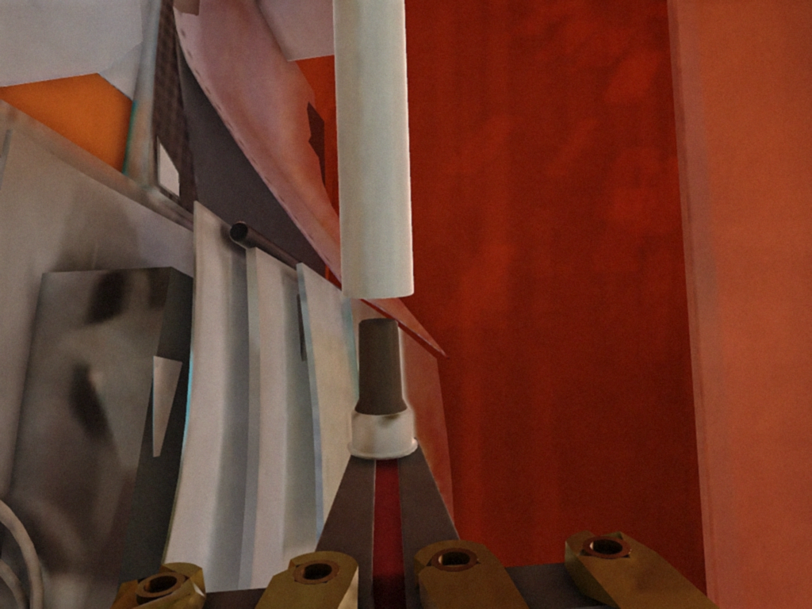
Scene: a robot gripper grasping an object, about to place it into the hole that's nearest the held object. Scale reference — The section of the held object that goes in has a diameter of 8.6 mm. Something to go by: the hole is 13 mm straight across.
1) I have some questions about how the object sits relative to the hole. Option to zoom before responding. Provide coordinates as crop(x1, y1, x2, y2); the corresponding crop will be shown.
crop(320, 270, 520, 470)
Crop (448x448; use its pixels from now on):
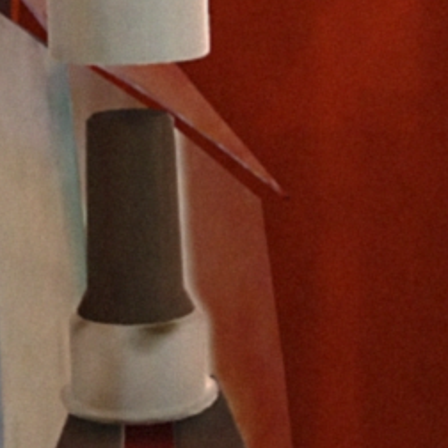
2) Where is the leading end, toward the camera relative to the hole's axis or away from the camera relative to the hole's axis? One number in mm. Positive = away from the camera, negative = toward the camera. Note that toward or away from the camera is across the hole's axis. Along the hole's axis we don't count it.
-1.8
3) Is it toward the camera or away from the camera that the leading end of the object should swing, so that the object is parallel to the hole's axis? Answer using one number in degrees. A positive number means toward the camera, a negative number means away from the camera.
0
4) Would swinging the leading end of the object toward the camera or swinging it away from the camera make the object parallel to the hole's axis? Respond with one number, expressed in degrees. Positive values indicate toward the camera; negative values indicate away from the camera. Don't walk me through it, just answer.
0
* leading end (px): [129, 113]
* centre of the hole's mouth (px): [129, 55]
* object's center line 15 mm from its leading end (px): [134, 270]
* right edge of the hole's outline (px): [199, 52]
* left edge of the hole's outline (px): [59, 57]
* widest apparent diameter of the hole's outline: 139 px
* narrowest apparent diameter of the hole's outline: 14 px
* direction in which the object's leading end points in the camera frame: [-0.03, -0.99, -0.12]
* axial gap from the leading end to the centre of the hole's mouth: 5.3 mm
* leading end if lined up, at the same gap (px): [131, 110]
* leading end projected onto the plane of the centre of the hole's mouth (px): [127, 57]
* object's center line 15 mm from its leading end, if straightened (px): [135, 270]
